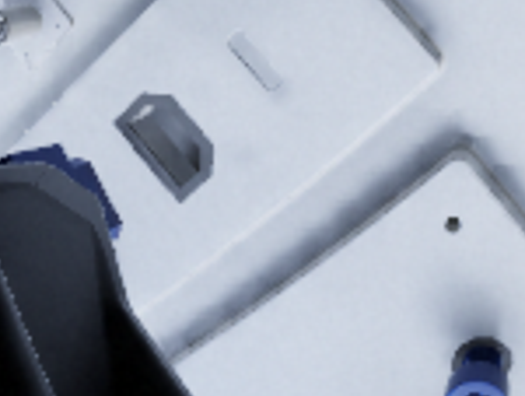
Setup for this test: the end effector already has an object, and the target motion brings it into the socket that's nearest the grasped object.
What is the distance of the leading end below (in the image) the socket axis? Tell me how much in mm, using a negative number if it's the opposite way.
2.3
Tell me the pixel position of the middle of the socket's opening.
[167, 142]
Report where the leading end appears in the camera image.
[89, 202]
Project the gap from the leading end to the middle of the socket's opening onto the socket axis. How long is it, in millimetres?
35.6 mm
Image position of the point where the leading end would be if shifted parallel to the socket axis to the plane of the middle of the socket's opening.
[168, 152]
